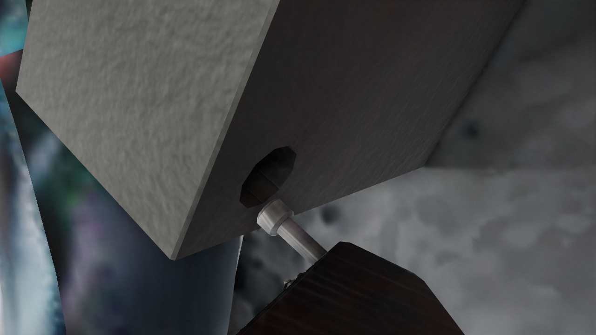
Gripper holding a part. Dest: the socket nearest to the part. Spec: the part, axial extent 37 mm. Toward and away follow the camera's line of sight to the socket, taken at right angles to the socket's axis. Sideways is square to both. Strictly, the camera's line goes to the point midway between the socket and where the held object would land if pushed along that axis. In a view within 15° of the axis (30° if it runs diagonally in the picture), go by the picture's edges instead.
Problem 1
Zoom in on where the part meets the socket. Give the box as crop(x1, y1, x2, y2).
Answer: crop(170, 120, 360, 310)
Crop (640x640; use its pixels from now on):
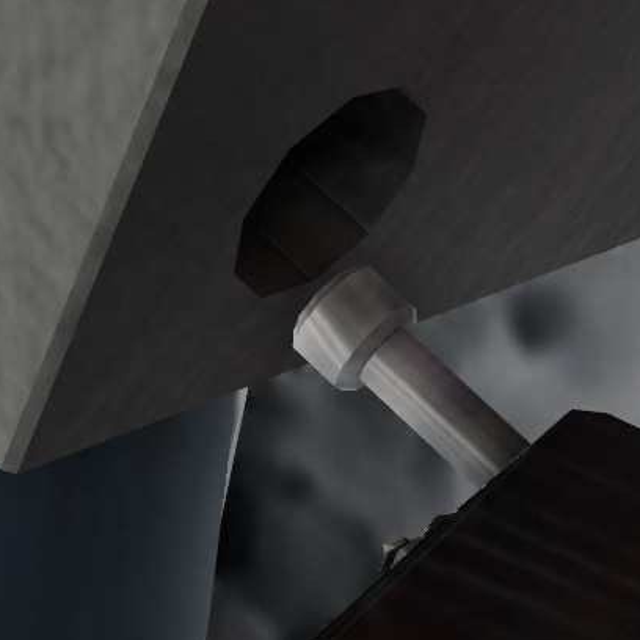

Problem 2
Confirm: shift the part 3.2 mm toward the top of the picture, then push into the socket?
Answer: No. Swing the part's rear end 8° to the near side, pivoting on its leading end. Then make that move, and guide it straight in.
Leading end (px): (326, 301)
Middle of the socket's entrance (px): (332, 193)
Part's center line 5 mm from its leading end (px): (423, 391)
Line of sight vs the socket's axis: 64°
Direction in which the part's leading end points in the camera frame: [-0.72, -0.63, 0.28]
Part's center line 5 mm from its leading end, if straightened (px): (418, 387)
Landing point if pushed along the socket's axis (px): (274, 253)
